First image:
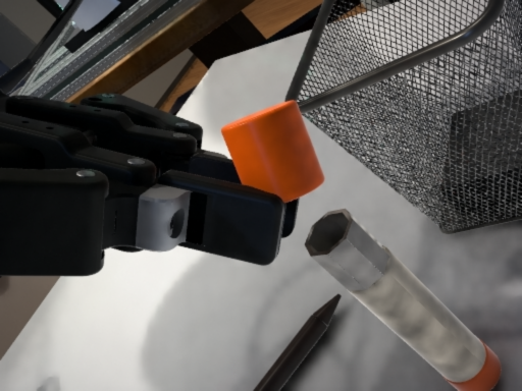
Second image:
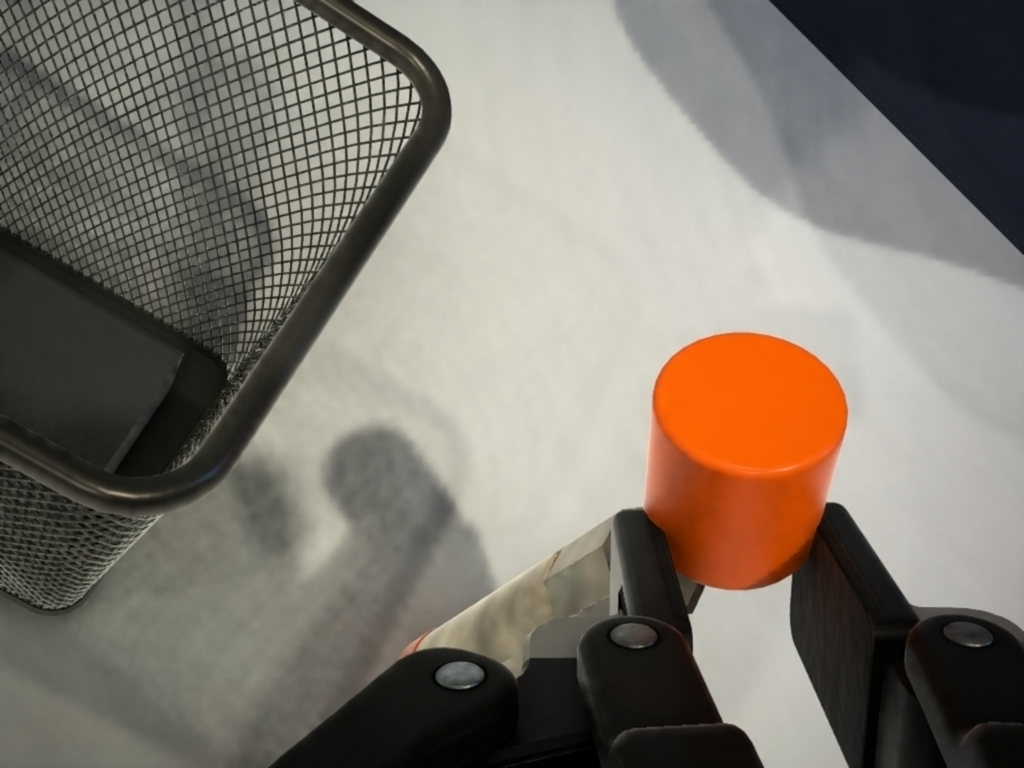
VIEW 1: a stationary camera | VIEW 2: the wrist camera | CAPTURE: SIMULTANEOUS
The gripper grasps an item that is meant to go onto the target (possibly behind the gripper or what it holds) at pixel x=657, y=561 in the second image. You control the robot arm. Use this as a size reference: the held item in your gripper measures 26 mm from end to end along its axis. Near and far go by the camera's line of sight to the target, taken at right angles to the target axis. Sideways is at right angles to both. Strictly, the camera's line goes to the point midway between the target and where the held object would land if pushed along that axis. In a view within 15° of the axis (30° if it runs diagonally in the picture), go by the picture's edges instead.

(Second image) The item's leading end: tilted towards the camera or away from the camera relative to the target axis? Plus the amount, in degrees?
away, 14 deg

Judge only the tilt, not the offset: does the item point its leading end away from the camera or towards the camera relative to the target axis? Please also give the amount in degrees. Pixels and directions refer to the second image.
away, 14 deg

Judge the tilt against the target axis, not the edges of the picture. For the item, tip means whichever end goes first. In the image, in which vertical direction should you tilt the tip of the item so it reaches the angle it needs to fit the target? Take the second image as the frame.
Up

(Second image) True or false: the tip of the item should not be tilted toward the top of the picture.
False
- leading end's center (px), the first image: (288, 194)
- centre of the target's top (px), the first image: (327, 232)
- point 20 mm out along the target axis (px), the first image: (288, 194)
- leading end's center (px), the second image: (728, 520)
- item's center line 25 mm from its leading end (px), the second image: (748, 404)
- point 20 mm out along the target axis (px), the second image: (728, 520)
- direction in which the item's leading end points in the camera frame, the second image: [0.03, 0.67, 0.74]
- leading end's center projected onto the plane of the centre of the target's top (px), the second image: (657, 561)
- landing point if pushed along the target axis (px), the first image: (327, 232)
